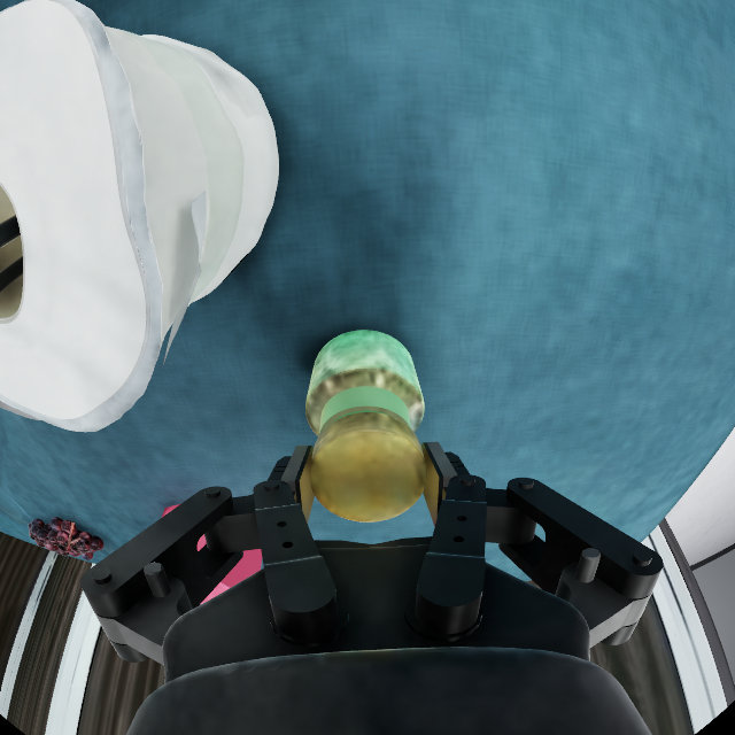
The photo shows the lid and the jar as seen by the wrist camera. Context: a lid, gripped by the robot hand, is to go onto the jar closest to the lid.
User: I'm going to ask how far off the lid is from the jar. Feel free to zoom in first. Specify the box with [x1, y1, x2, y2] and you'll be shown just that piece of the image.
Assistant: [300, 380, 460, 540]
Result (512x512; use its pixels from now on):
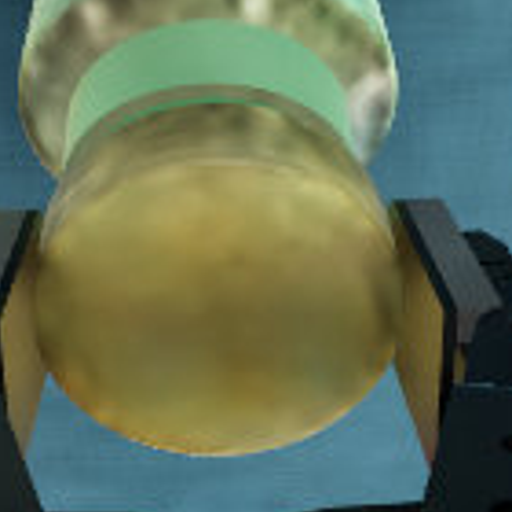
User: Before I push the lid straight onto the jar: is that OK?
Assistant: Not yet. Tilt the lid's rear end 14.9 deg away from the camera, pivoting on its leading end. Shift the lid 0.6 mm left and 0.6 mm away from the camera. Then push it straight on.
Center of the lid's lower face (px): [216, 256]
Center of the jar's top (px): [210, 193]
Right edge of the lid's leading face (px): [390, 249]
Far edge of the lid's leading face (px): [220, 387]
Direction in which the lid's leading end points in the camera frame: [-0.02, -0.36, 0.93]
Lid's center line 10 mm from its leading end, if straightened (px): [218, 316]
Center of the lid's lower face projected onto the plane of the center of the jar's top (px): [214, 190]
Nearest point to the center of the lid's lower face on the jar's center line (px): [211, 259]
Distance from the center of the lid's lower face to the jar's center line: 0.9 mm
